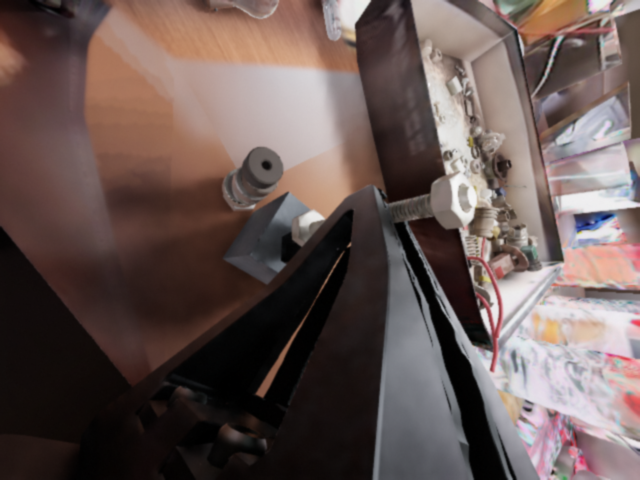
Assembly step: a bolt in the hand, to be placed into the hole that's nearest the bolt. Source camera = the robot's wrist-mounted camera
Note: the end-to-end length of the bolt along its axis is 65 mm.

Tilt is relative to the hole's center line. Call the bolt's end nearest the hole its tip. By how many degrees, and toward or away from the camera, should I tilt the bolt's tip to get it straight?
3 degrees, away from the camera.
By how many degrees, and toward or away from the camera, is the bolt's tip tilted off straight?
3 degrees, toward the camera.
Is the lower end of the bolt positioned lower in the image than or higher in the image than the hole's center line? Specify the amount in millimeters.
higher, 7.7 mm
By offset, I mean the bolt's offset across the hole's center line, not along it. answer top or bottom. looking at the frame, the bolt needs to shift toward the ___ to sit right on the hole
bottom
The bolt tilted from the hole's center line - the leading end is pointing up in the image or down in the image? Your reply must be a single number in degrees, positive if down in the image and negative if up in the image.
-1
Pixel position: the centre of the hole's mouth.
(299, 249)
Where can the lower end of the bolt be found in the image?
(306, 230)
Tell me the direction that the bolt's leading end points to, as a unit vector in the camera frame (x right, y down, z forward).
[-0.60, 0.08, 0.80]
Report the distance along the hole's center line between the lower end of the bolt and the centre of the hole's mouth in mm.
8.4 mm
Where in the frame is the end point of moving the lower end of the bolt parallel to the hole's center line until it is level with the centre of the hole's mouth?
(297, 233)
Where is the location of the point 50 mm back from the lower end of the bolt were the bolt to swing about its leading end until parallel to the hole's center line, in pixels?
(402, 207)
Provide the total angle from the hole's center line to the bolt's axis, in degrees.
3°
